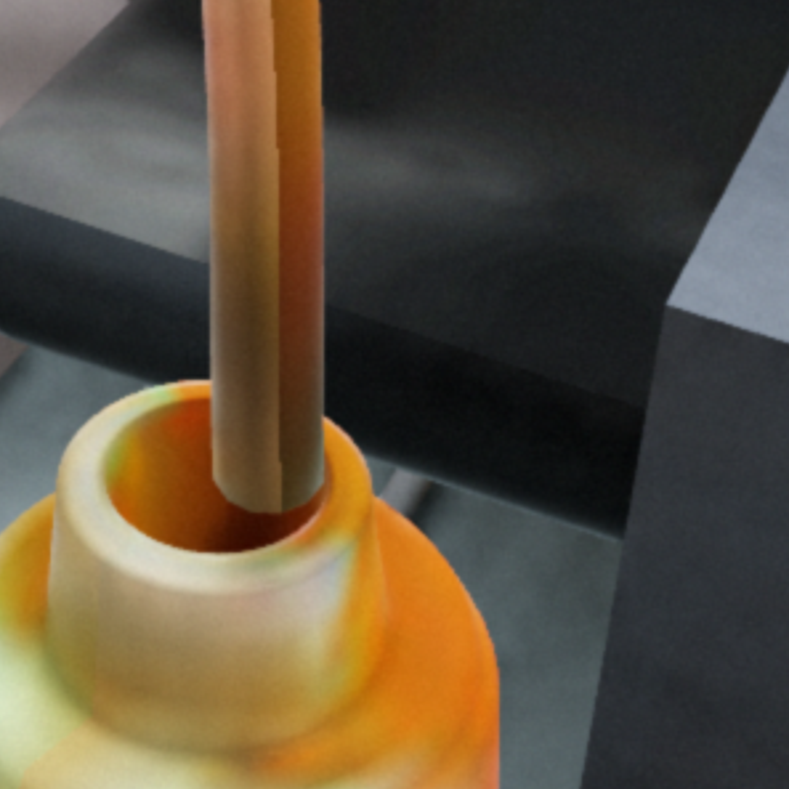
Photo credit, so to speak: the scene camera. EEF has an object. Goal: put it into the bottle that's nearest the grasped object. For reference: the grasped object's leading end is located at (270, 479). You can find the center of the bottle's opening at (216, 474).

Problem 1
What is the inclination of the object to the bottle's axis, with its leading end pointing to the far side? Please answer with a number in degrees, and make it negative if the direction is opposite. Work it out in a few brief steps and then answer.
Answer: Leading end at (270, 479)
30 mm back along its center line: (232, 93)
If it were straight, that would be at (273, 60)
The difference has a component of 31.6 px to the near side
At about 10.86 px/mm, that's 31.6 / 10.86 = 2.9 mm
Its upper end leans asin(2.9 / 30) = 6° that way, so its leading end points to the far side
Answer: 6
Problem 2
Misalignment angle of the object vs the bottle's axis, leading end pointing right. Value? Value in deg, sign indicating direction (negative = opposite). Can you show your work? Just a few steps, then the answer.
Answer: Leading end at (270, 479)
30 mm back along its center line: (232, 93)
If it were straight, that would be at (273, 60)
The difference has a component of 42.1 px left
At about 19.62 px/mm, that's 42.1 / 19.62 = 2.1 mm
Its upper end leans asin(2.1 / 30) = 4° that way, so its leading end points right
Answer: 4
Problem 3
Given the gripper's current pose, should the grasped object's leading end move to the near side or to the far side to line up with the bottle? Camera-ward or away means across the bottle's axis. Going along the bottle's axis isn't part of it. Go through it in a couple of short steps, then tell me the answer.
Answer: Leading end at (270, 479), bottle at (216, 474)
Gap along the axis ≈ 5.0 mm
Pushed straight in, it lands at (269, 536)
Its miss has a component of 60.9 px to the near side
Scale that way ≈ 10.65 px/mm
Offset = 60.9 / 10.65 = 5.7 mm
Answer: far side
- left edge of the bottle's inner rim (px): (100, 472)
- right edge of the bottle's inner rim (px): (330, 476)
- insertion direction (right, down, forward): [-0.15, 0.66, 0.73]
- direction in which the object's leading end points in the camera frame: [-0.09, 0.59, 0.81]
